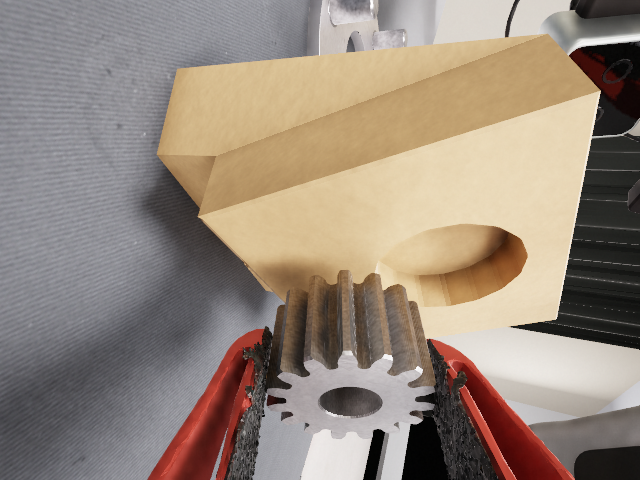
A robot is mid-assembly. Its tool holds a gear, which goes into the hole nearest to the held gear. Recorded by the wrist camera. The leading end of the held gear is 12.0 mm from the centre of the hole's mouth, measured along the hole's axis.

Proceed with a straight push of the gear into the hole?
Not yet. Tilt the gear's tail end 12° further from the camera, pivoting on its leading end. Move the gear 31.1 mm to the right and 0.8 mm nearer to the camera. Then guide it straight in.
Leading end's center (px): (347, 319)
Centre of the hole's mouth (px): (447, 272)
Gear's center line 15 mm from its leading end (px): (348, 364)
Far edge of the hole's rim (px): (445, 306)
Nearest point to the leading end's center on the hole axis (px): (456, 307)
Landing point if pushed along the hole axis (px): (345, 285)
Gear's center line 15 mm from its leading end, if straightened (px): (349, 370)
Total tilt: 12°
